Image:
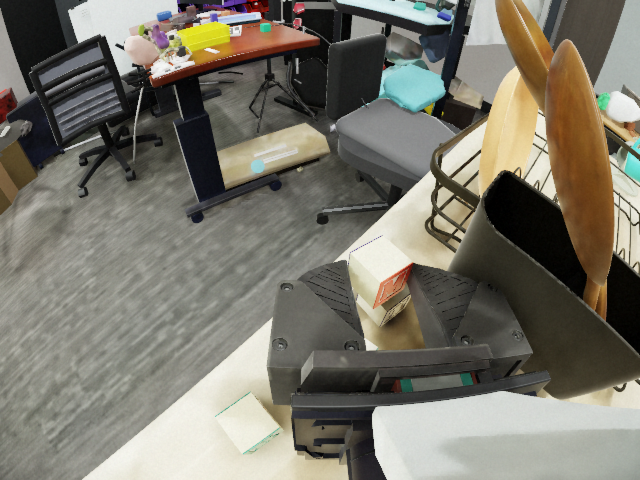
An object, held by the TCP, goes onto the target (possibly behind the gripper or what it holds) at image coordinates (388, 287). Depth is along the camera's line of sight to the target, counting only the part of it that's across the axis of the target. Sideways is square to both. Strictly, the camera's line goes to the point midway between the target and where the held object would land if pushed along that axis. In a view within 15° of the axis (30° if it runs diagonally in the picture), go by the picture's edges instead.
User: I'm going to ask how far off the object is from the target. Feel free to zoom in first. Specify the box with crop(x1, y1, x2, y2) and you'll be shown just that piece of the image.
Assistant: crop(290, 220, 430, 360)
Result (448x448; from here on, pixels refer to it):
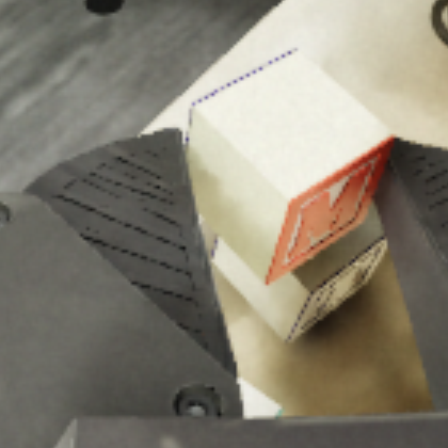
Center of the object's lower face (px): [271, 207]
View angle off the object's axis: 38.4 degrees
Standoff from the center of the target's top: 11 mm
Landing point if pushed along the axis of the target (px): [262, 232]
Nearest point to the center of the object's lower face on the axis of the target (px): [324, 189]

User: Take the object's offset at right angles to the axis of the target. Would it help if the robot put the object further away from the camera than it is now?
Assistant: Yes

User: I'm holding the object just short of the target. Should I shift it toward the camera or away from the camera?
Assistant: I should shift it away from the camera.

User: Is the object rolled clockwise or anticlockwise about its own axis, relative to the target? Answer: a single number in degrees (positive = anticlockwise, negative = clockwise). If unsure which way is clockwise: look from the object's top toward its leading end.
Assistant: -1.5

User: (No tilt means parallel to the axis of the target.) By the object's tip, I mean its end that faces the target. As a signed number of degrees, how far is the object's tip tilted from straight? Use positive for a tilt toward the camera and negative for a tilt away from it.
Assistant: +6.0°

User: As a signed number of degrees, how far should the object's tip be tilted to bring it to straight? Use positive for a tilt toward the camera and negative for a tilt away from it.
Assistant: -6.0°

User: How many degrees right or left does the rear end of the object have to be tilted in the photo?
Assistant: 2.6° right.

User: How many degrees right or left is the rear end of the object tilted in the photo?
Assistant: 2.6° left.

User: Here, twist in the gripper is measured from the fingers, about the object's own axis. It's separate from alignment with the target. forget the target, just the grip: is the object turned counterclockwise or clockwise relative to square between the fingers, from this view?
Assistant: counterclockwise
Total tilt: 6.6 degrees
